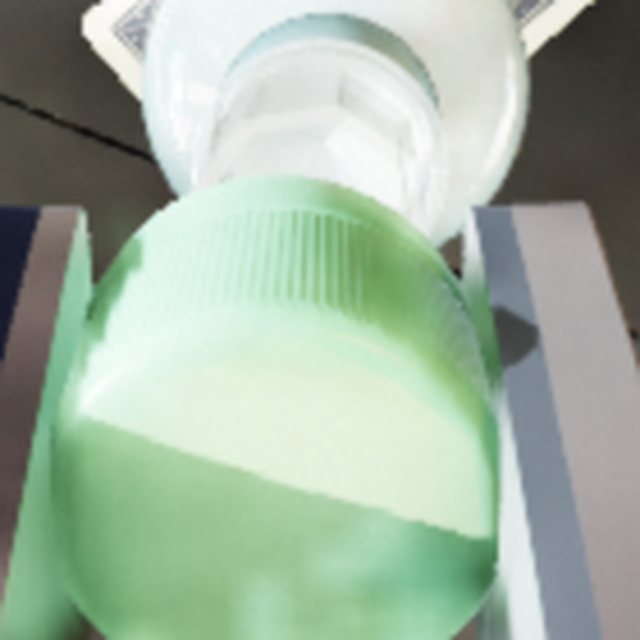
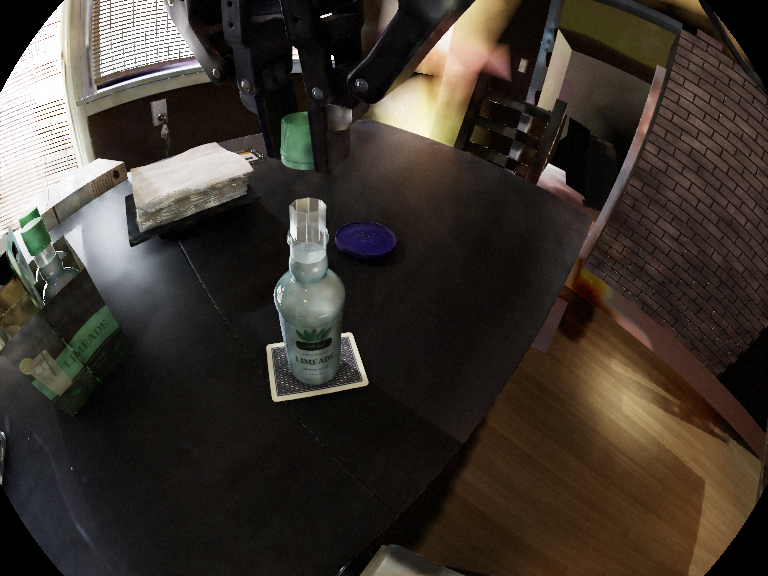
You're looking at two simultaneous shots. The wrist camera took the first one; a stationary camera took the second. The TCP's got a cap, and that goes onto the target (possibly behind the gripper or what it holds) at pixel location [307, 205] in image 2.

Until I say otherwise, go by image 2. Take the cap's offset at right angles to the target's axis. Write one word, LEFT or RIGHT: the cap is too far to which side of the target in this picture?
LEFT
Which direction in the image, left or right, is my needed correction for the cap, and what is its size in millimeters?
Right, 1.3 mm
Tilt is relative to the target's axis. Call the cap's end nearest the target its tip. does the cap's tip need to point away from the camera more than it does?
no
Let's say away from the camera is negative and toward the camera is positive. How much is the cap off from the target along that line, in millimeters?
+0.9 mm
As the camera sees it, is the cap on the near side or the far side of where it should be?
the near side
